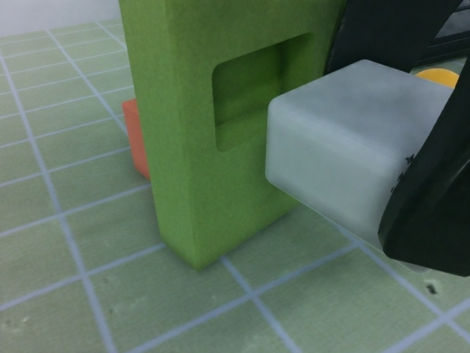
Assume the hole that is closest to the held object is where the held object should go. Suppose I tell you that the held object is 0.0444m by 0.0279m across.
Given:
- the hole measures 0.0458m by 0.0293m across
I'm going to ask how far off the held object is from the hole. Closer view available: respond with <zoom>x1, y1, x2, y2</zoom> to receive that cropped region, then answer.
<zoom>170, 0, 460, 290</zoom>
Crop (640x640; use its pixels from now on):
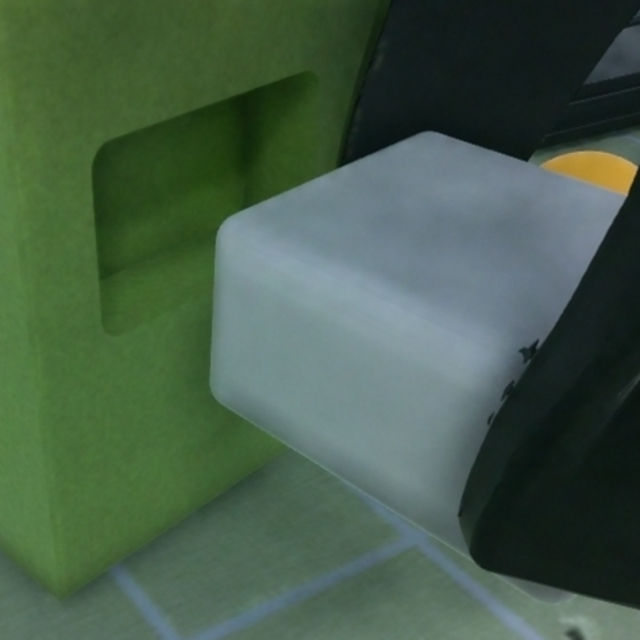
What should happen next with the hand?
Swing the held object's tail end 2° up in the image, pivoting on its leading end. Shift the held object 2 mm up in the image and 3 mm towards the camera. Then push it straight in.
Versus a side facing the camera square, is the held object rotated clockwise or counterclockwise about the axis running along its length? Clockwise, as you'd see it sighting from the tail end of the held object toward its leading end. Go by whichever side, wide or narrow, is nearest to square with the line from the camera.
counterclockwise
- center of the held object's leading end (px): (313, 256)
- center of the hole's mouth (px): (215, 200)
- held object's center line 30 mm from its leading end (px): (505, 345)
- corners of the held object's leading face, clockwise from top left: (208, 217), (419, 126), (392, 286), (201, 394)
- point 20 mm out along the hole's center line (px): (322, 242)
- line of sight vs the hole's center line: 51°
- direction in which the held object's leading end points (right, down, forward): [-0.67, -0.44, 0.60]
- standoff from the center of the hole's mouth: 17 mm
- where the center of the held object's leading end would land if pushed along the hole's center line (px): (222, 220)
